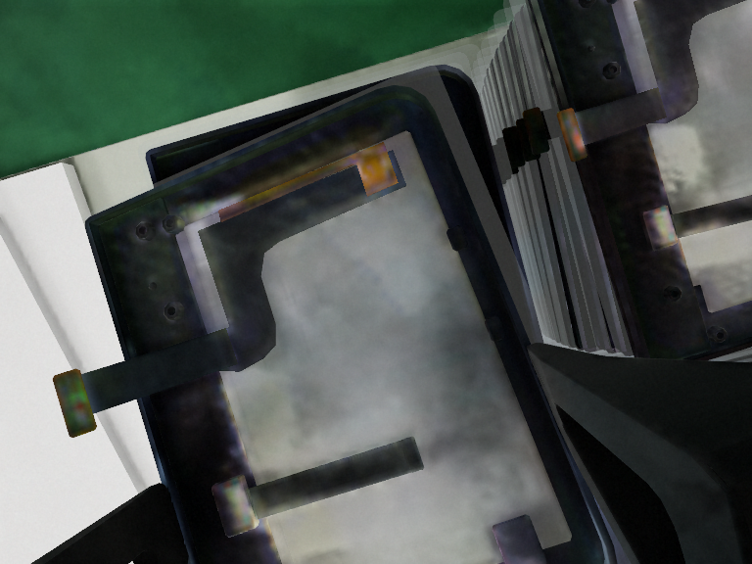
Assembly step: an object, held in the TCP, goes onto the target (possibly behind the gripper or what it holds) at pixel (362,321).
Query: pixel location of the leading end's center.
[336, 383]
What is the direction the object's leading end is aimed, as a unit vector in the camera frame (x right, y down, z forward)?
[0.17, 0.09, 0.98]
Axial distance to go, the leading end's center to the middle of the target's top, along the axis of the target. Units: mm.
Unclear when looking along the axis: roughly 11 to 27 mm. A look from the side would settle it.
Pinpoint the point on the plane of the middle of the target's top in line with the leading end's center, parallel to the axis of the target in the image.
[344, 367]
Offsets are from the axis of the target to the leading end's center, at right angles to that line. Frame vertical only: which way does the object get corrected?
Toward the top
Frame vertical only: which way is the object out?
Toward the bottom
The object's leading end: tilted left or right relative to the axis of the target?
right
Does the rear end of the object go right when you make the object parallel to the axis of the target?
yes
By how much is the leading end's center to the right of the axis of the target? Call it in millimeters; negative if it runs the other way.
-5.0
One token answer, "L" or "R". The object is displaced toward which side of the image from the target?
L
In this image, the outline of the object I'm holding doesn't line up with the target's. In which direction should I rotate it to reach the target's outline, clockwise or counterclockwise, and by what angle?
Clockwise, 6°.
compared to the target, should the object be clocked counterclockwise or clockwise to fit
clockwise
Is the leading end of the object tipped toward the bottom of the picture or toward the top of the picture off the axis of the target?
down
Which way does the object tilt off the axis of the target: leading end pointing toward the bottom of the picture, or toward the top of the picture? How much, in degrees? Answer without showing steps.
8° down
